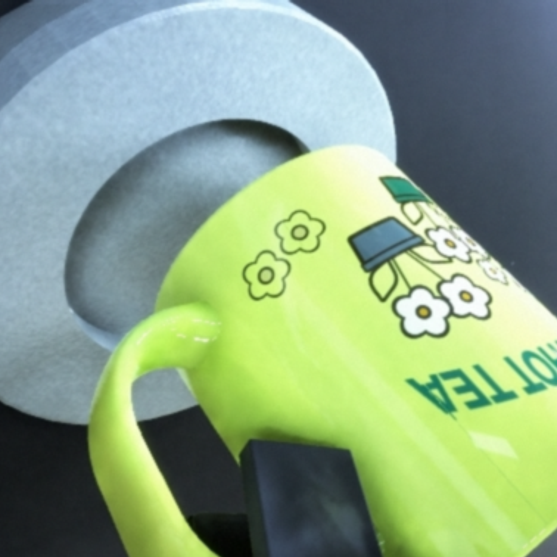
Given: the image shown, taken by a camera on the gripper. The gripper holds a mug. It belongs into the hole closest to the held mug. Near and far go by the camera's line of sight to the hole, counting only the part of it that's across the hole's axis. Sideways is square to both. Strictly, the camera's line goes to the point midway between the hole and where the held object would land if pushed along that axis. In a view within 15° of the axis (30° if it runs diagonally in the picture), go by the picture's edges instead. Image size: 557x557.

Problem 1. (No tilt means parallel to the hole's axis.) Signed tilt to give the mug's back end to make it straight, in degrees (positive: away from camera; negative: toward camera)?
-11.8°
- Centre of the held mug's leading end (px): (282, 259)
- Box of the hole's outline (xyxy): [64, 119, 326, 358]
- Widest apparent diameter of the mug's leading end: 291 px
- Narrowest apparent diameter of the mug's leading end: 136 px
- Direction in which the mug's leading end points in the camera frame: [-0.61, -0.70, 0.38]
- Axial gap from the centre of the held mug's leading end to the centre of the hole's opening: 21.3 mm
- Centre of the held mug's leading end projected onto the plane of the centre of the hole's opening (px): (245, 220)
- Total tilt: 12.0°
